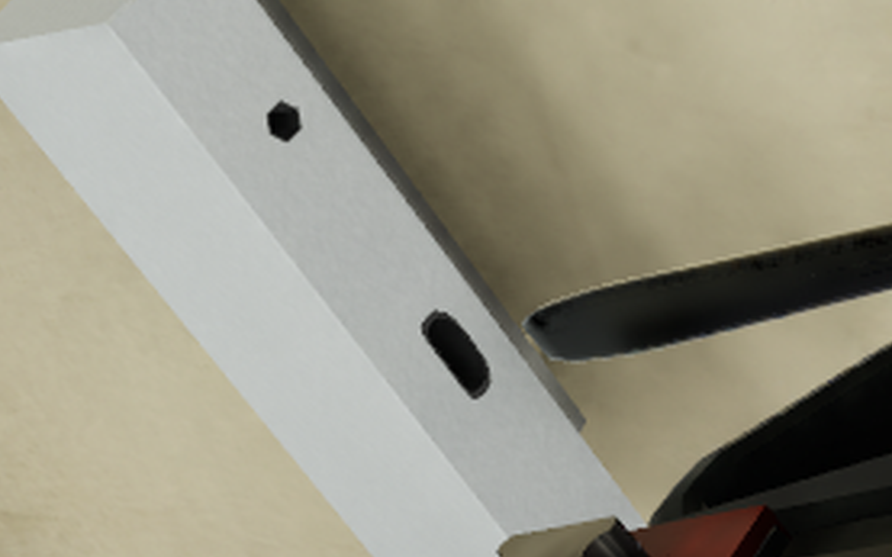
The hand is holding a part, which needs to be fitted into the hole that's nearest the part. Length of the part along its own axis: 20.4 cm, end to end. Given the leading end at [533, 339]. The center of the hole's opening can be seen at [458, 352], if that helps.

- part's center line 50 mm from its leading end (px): [814, 267]
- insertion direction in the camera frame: [-0.62, 0.05, 0.79]
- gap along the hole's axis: 4.3 mm
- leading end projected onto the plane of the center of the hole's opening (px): [511, 338]
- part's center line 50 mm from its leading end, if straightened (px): [828, 352]
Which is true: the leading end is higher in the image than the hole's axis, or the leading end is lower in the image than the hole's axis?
higher
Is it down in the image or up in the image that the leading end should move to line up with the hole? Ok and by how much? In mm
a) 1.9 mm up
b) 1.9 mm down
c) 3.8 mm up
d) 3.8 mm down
b
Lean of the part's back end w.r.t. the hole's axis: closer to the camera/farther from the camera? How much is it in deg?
closer, 2°
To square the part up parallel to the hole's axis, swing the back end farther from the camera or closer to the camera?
farther
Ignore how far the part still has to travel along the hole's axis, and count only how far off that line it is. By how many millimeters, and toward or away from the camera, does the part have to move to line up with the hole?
7.2 mm toward the camera.
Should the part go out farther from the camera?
No
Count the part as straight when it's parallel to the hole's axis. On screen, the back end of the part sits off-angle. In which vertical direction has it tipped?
Up
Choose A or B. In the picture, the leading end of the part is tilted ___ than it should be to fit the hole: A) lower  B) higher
A
